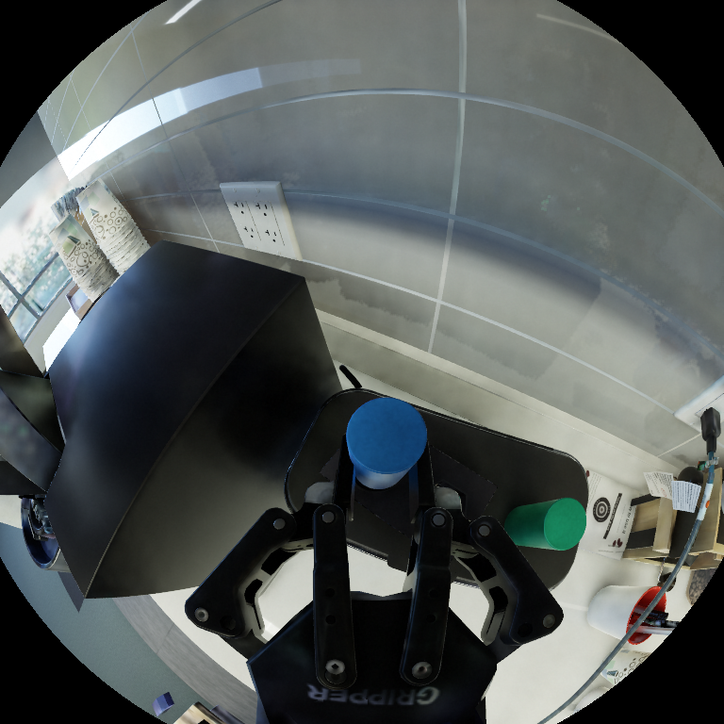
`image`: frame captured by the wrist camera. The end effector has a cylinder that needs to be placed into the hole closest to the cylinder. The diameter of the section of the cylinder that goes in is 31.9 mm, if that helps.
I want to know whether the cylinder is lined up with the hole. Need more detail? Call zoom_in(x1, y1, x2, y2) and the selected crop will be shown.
zoom_in(320, 410, 450, 540)
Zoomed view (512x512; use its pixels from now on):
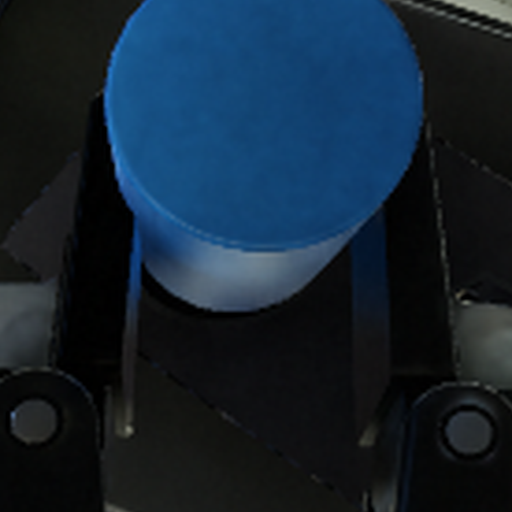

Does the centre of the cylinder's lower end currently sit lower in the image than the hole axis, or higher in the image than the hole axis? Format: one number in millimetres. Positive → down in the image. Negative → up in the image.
0.6

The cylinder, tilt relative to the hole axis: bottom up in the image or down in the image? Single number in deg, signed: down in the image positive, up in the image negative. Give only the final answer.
-1

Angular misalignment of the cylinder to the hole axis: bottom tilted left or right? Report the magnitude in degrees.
5 deg left

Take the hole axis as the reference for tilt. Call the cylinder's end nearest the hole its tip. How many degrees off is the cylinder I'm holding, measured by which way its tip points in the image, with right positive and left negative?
-5°

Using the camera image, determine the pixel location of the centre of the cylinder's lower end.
(235, 208)

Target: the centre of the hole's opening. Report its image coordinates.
(221, 213)

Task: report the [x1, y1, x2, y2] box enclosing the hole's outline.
[114, 112, 329, 318]

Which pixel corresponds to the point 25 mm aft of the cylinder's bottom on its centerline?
(245, 174)

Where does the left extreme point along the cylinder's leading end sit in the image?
(128, 209)

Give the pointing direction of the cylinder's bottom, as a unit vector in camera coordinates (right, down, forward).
[0.01, 0.51, 0.86]

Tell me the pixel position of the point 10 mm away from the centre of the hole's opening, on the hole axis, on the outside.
(218, 200)

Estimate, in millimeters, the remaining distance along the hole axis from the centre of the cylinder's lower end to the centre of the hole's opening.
Can't tell exactly when looking along the axis: about 0 to 10 mm. A look from the side would settle it.

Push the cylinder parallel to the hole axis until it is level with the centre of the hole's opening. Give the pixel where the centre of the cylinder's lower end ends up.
(237, 216)
